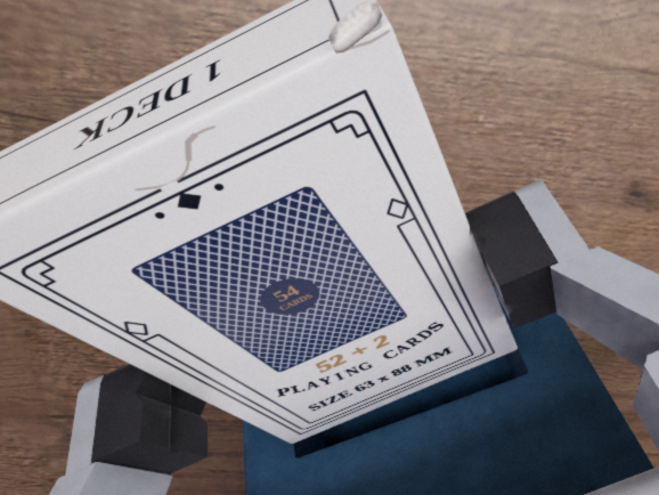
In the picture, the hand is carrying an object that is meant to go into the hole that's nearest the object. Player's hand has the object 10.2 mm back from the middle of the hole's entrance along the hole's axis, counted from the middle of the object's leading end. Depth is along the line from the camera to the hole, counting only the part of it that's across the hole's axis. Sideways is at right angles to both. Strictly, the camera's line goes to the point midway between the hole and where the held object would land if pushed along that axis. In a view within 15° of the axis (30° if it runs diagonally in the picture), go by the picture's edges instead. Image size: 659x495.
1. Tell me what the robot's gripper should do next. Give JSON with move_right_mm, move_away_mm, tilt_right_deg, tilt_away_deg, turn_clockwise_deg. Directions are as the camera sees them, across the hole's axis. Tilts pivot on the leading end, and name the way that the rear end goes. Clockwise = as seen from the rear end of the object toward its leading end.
{"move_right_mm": 0.4, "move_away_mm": 0.6, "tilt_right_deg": 8, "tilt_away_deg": -1, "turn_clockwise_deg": -1}
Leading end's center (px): (393, 365)
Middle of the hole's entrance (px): (401, 378)
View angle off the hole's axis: 26°
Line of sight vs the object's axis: 30°
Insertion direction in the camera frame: [0.22, 0.64, 0.74]
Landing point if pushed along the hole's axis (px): (401, 381)
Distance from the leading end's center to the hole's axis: 0.7 mm
